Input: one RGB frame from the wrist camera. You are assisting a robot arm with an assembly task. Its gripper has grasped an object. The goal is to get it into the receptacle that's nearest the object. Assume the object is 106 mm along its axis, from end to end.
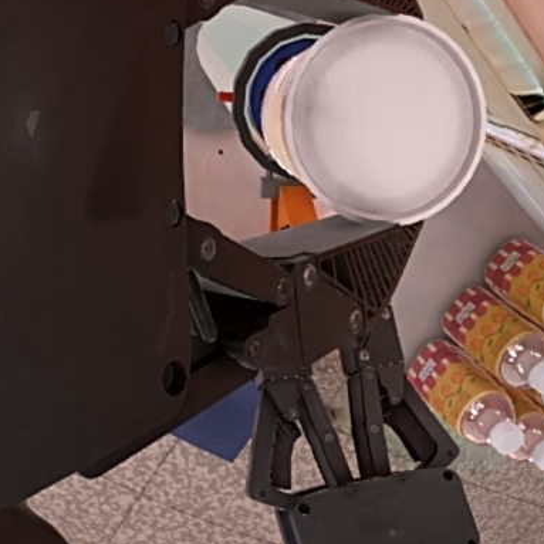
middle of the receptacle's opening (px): [310, 103]
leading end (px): [327, 116]
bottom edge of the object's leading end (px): [338, 184]
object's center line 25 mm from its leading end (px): [338, 117]
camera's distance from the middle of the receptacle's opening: 31.3 cm
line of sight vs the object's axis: 10°
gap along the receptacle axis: 29.7 mm
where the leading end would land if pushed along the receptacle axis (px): [311, 104]
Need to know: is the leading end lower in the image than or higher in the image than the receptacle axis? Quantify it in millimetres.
0.5 mm lower
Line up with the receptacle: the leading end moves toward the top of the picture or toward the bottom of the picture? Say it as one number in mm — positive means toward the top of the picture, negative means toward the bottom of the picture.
0.5
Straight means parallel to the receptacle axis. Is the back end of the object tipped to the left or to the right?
left
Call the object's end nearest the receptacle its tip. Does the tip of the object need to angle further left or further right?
Further left
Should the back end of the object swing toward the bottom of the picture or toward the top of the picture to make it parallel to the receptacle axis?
down
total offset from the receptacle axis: 0.7 mm
